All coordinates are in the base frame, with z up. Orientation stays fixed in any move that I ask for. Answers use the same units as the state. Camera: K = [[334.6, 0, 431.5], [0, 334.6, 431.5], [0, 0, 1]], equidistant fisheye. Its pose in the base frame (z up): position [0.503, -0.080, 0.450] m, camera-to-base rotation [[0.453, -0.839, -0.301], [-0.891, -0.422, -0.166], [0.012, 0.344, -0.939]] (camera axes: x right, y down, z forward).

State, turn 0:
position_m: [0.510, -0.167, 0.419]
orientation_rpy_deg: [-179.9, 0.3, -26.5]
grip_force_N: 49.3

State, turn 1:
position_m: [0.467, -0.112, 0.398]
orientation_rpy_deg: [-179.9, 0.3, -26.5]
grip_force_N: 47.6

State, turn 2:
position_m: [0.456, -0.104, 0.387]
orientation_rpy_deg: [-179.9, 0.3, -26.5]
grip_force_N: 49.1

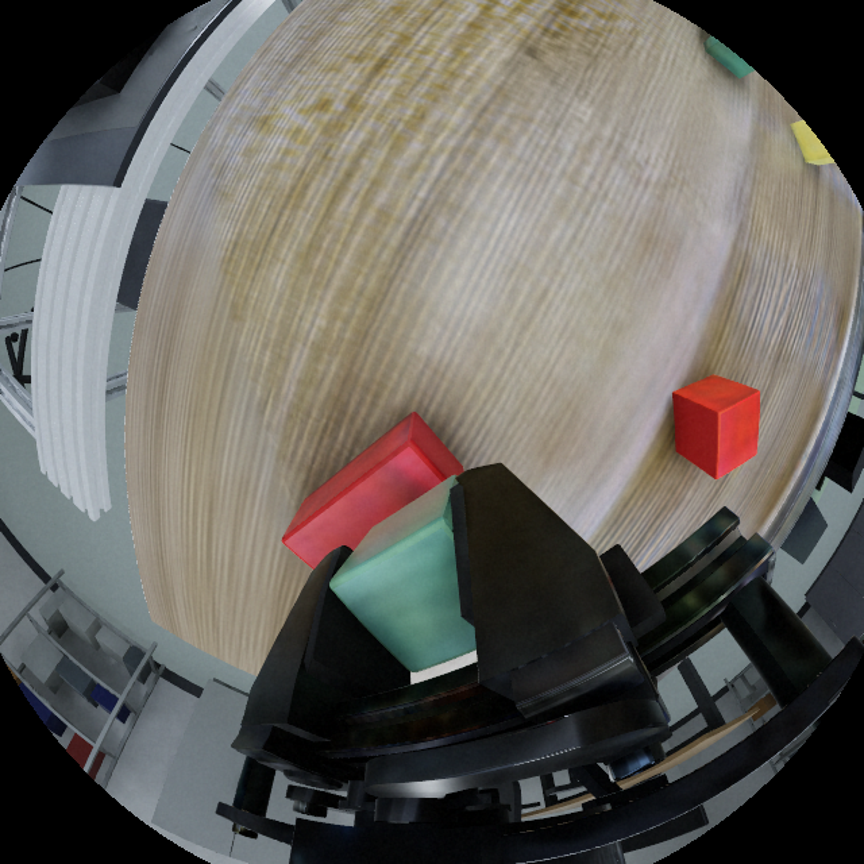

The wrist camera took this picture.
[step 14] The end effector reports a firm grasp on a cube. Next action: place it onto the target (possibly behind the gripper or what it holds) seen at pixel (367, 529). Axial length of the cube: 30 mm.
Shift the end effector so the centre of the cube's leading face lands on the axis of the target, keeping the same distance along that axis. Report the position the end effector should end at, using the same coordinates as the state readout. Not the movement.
[0.441, -0.086, 0.387]
